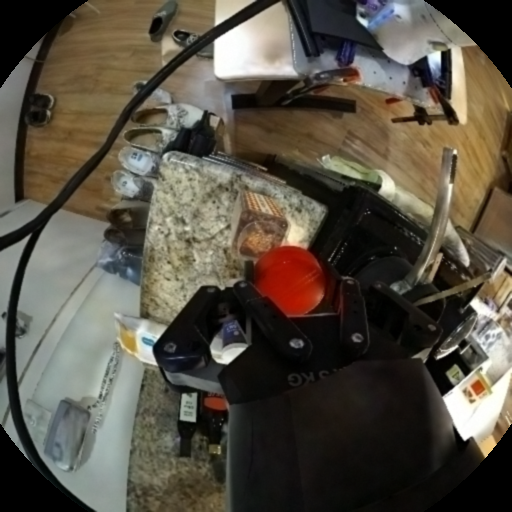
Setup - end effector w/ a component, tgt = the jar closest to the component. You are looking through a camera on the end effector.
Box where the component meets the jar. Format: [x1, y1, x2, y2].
[210, 210, 330, 330]
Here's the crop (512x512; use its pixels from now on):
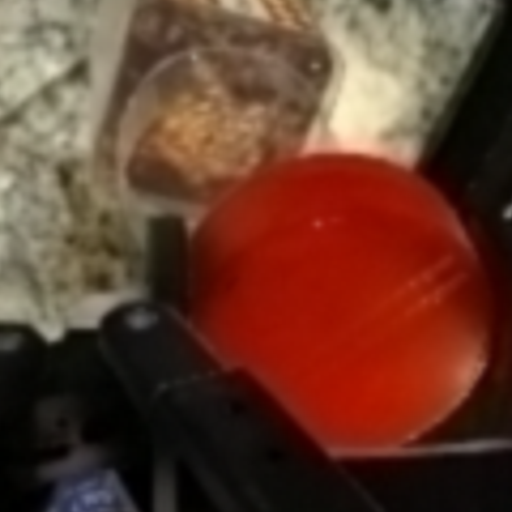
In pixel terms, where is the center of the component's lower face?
(324, 285)
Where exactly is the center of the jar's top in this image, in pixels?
(234, 189)
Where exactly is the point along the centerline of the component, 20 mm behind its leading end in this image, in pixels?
(343, 347)
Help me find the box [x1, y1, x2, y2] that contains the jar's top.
[122, 85, 344, 281]
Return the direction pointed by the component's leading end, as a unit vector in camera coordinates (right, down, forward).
[-0.04, -0.45, 0.89]
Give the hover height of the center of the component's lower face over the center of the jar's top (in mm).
36.9 mm
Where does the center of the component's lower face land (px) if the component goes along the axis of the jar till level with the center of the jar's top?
(287, 190)
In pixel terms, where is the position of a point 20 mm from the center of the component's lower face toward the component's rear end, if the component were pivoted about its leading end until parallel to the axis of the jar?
(350, 351)
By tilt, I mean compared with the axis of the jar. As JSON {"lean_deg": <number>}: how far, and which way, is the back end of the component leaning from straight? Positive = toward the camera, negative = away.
{"lean_deg": 4}
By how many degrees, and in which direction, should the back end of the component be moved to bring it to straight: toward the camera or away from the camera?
4°, away from the camera
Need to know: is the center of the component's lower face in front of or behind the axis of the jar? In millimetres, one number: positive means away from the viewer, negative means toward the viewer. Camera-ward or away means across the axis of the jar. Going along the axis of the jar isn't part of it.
+4.9
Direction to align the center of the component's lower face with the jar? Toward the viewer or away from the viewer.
toward
